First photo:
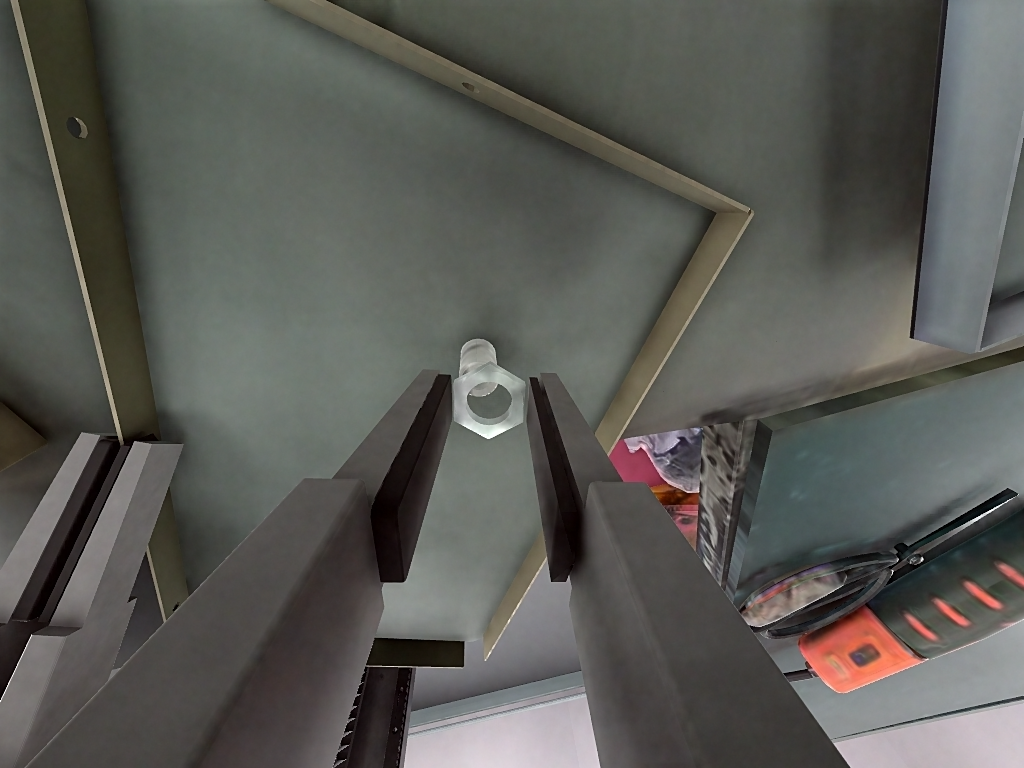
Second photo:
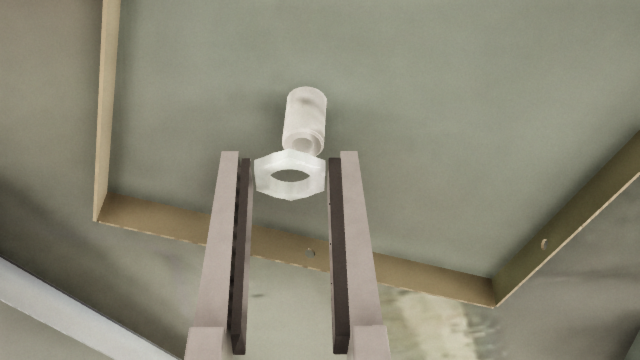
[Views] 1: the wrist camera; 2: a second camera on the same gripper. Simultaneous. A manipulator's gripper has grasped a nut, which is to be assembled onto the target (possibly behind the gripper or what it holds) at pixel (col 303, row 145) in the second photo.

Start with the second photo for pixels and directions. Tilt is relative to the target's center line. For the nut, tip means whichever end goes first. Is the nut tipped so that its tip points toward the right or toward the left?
Its tip points toward the left.
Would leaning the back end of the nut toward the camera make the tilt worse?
No
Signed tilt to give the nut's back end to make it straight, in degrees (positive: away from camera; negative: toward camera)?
-9.2°
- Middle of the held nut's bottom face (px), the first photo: (489, 398)
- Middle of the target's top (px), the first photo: (478, 380)
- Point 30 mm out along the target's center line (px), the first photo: (480, 455)
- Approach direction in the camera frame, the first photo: [-0.10, -0.49, 0.87]
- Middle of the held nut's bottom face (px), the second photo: (290, 169)
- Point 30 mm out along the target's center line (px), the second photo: (294, 238)
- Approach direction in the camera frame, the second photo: [0.04, -0.74, 0.67]
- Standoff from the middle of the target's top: 9 mm
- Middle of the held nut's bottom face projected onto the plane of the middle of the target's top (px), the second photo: (292, 144)
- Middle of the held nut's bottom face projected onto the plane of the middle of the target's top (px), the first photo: (488, 381)
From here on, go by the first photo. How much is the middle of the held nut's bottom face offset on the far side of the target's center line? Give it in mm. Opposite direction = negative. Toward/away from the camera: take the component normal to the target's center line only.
0
